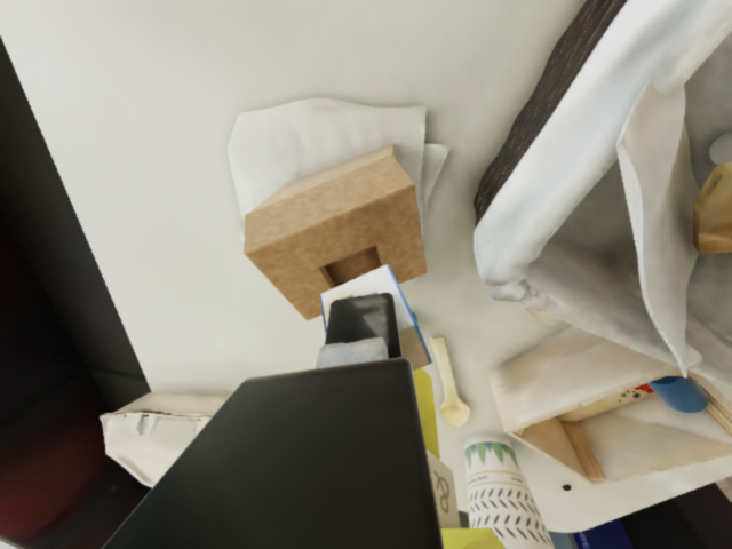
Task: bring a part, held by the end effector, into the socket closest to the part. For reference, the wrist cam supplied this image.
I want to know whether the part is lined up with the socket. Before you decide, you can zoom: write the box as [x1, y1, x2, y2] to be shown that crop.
[230, 160, 450, 380]
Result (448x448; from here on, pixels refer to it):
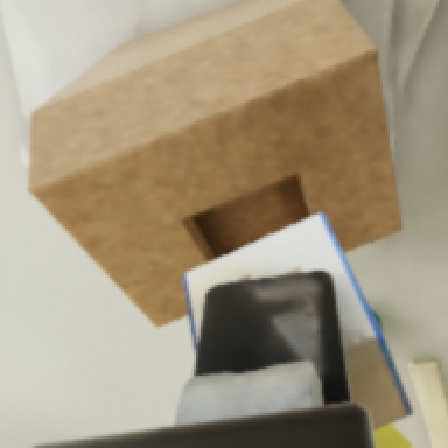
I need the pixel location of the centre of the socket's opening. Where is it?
(257, 234)
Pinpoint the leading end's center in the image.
(277, 286)
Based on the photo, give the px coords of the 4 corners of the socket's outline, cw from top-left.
(180, 220), (298, 172), (323, 246), (223, 286)
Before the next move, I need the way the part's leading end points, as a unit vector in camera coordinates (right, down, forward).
[-0.24, -0.65, 0.72]
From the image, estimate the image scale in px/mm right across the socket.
3.8
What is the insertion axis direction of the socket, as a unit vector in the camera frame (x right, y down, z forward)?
[-0.27, -0.72, 0.65]
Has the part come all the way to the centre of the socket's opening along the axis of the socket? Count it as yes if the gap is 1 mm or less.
no
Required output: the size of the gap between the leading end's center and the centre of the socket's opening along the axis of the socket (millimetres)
29 mm
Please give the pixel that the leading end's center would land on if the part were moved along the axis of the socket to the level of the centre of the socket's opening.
(245, 193)
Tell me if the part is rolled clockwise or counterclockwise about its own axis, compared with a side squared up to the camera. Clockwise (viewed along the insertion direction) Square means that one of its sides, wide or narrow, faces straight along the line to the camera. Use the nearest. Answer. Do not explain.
counterclockwise
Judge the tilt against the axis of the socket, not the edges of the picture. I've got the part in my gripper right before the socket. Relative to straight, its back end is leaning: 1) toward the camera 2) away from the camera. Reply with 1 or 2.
1
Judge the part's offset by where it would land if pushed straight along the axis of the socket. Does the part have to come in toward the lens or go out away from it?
out
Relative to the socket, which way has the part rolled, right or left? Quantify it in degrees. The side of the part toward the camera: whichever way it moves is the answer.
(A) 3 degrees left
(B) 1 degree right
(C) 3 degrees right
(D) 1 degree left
A
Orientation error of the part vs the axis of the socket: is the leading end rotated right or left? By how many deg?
0 degrees
